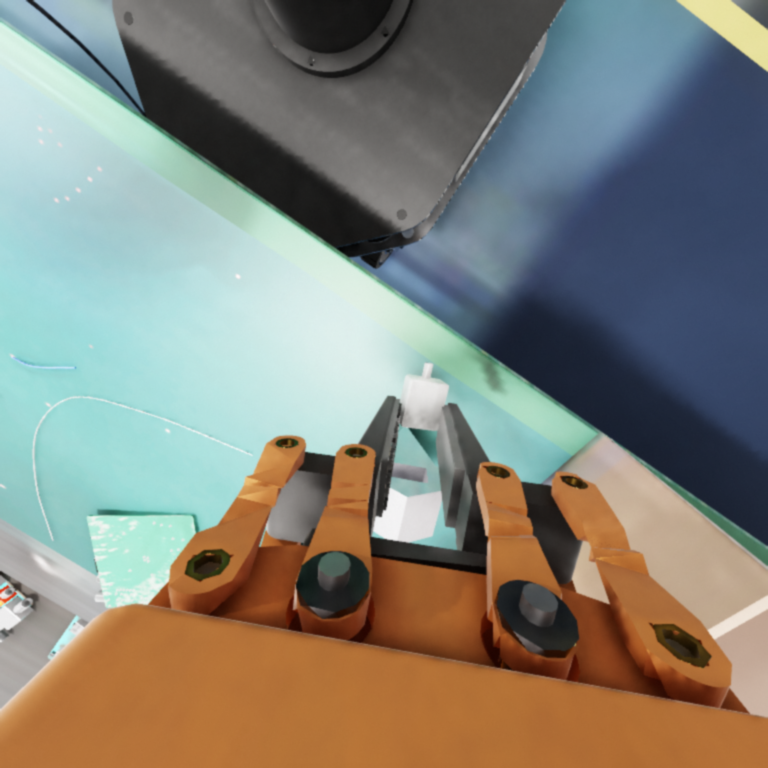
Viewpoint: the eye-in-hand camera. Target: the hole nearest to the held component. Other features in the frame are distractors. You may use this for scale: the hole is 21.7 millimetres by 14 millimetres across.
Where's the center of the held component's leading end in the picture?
(416, 425)

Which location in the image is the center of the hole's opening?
(406, 471)

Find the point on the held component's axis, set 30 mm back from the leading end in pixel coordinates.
(430, 364)

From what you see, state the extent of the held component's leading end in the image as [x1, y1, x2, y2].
[395, 418, 438, 432]

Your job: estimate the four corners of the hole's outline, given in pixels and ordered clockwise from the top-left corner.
(386, 460), (426, 468), (428, 483), (385, 475)

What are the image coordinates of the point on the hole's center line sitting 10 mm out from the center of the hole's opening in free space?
(410, 454)

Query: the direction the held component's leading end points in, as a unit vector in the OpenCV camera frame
[-0.20, 0.96, 0.22]

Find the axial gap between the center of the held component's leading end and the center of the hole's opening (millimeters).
27.6 mm

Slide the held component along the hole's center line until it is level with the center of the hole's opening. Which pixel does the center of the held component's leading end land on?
(405, 474)

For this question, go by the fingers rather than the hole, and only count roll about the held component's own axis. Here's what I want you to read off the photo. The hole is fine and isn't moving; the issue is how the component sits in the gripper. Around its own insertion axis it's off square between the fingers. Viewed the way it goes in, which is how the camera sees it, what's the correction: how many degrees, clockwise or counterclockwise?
16.4 degrees clockwise

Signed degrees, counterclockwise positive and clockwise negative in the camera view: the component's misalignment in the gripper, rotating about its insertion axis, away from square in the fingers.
16.4°

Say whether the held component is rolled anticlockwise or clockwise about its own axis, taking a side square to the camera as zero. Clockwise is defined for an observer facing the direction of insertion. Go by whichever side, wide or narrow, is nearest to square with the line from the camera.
Anticlockwise

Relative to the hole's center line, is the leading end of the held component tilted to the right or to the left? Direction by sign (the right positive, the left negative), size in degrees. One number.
-0.6

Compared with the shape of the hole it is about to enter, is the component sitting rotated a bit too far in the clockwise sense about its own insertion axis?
No

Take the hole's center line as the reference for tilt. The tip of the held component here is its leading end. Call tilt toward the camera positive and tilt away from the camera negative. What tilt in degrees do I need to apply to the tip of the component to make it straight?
-4.9°

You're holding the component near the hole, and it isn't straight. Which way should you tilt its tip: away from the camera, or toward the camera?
away

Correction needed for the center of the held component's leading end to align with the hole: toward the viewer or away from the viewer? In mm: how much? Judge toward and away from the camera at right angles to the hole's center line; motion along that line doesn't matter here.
Away, 3.0 mm
